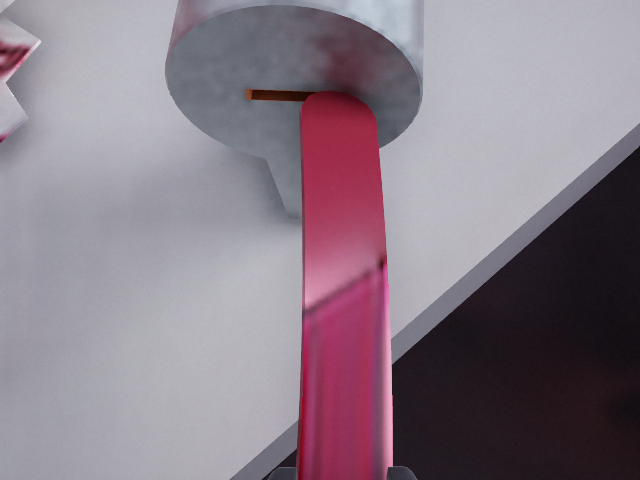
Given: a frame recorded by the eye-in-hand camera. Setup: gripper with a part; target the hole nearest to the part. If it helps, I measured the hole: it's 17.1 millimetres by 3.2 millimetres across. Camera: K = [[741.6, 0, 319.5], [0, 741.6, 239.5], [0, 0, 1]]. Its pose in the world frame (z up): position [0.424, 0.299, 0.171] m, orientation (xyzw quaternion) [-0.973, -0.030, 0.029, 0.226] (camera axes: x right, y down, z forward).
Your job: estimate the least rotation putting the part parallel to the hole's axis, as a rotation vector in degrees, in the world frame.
[0, 0, -3]
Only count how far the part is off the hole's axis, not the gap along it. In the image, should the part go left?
Yes
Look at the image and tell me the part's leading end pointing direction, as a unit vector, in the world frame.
[-0.06, 1.00, 0.00]
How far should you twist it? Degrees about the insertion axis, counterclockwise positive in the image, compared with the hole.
+21
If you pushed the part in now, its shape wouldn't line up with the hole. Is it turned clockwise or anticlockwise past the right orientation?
It's turned clockwise past it.
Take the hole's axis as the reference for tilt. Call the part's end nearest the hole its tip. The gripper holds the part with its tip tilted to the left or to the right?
The tip is tilted to the left.
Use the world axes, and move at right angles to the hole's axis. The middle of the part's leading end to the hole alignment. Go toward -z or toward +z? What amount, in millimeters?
-z, 1.4 mm
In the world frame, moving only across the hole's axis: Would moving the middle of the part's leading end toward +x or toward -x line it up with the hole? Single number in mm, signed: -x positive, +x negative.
9.1
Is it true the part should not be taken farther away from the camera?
No
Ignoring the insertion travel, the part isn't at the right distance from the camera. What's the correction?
Move it farther from the camera.
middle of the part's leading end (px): x=339, y=94
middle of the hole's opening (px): x=293, y=96
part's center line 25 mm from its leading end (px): x=339, y=207
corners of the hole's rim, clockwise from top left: x=249, y=89, x=336, y=92, x=337, y=102, x=251, y=99
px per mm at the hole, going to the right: 5.1
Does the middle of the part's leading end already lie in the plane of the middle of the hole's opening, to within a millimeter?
yes
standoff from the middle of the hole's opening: 0.3 mm
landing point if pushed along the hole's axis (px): x=339, y=93
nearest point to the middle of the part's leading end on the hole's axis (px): x=293, y=97
